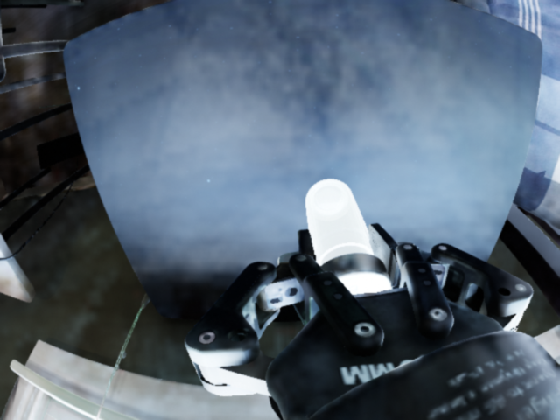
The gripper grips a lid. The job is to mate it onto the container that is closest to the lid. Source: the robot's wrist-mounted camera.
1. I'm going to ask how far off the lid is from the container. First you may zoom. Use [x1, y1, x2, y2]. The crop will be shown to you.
[260, 180, 410, 330]
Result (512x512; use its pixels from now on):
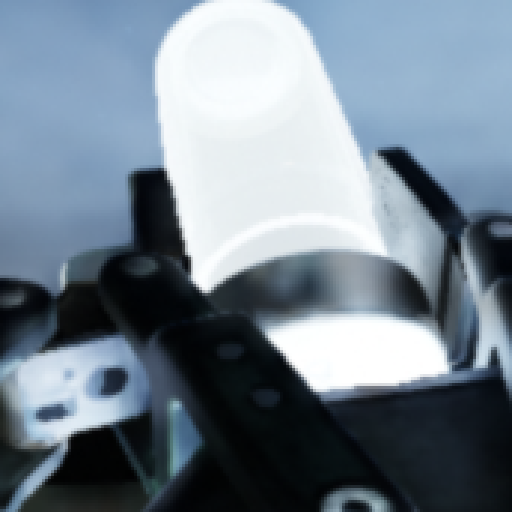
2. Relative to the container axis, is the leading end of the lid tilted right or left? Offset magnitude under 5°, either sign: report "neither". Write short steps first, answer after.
Leading end at [302, 336]
10 mm back along its center line: [313, 384]
If it were straight, that would be at [311, 381]
The difference has a component of 0.6 px right
At about 6.2 px/mm, that's 0.6 / 6.2 = 0.1 mm
Its tail end leans asin(0.1 / 10) = 1° that way, so its leading end points left
=> neither
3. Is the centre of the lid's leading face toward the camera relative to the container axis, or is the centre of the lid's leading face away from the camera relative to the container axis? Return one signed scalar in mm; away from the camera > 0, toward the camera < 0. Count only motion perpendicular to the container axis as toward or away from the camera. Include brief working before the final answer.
Leading end at [302, 336], container at [293, 293]
Gap along the axis ≈ 16.9 mm
Pushed straight on, it lands at [286, 269]
Its miss has a component of 24.8 px toward the camera
Scale that way ≈ 3.84 px/mm
Offset = 24.8 / 3.84 = 6.5 mm
=> -6.5
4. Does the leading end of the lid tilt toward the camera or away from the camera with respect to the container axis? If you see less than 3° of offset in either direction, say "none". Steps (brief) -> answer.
If it were straight, the lid would be seen about 48° from end-on
It's seen about 54° from end-on
Its tail end leans 54 - 48 = 6° away from the camera, so its leading end points toward the camera
=> Toward
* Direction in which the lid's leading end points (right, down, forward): [-0.01, -0.60, 0.80]
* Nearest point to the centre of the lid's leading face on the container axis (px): [308, 360]
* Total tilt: 6°
